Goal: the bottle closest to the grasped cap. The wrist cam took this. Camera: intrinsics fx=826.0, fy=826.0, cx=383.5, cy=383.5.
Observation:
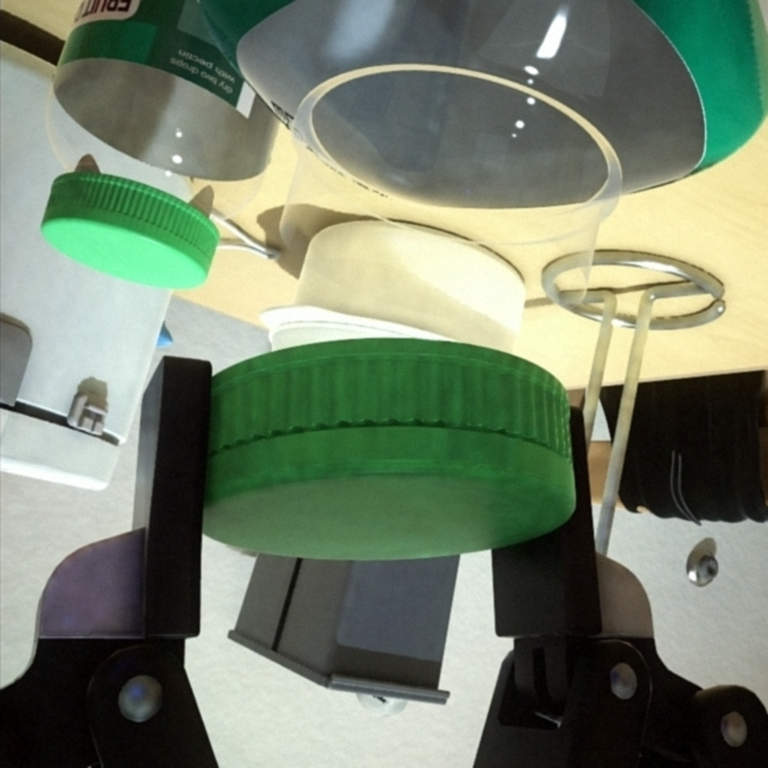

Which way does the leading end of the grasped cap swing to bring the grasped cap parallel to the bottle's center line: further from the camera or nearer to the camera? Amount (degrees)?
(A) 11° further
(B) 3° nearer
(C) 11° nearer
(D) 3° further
C
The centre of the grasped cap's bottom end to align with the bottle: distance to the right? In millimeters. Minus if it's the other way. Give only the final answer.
2.5
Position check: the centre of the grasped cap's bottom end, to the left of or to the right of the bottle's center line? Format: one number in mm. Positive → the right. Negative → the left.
-2.5
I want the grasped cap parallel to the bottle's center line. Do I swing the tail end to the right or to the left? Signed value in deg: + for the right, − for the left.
-14
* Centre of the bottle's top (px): (451, 177)
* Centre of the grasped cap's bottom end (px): (379, 417)
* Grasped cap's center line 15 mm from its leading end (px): (381, 510)
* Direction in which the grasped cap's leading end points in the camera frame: [-0.02, -0.92, 0.38]
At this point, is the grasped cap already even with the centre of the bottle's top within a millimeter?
No
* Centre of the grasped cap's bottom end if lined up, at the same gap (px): (395, 421)
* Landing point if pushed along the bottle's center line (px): (437, 173)
